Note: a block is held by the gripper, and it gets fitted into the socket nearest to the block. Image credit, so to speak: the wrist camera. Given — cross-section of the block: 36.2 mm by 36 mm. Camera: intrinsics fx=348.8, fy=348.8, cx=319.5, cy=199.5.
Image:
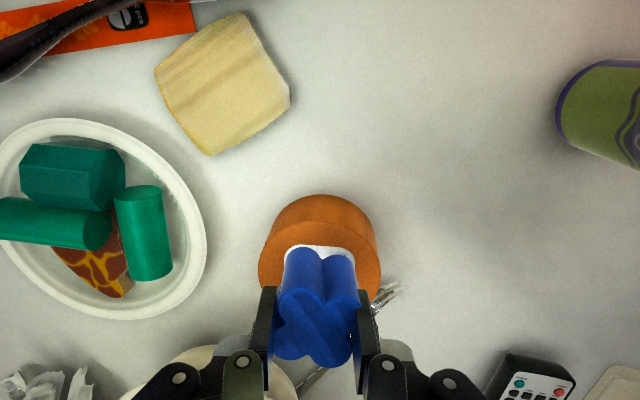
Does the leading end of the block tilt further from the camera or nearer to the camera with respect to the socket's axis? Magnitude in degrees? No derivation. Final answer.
6 deg further
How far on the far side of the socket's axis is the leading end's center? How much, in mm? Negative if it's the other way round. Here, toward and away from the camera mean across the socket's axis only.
-16.1
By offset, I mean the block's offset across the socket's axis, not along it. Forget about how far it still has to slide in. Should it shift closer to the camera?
No
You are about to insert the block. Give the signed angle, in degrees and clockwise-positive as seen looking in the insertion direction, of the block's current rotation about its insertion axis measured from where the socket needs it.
+11°
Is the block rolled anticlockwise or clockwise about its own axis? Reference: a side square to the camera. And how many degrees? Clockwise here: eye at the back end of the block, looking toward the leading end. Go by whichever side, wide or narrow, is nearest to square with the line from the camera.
14 deg clockwise
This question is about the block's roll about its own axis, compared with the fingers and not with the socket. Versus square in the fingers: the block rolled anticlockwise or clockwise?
clockwise
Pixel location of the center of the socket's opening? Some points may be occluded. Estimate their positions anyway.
(318, 276)
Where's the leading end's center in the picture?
(315, 281)
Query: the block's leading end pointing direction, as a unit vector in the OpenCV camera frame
[-0.01, -0.30, 0.95]
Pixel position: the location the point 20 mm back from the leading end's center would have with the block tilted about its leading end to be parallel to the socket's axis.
(312, 306)
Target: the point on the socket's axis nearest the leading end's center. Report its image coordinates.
(315, 306)
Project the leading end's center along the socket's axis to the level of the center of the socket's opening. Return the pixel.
(319, 253)
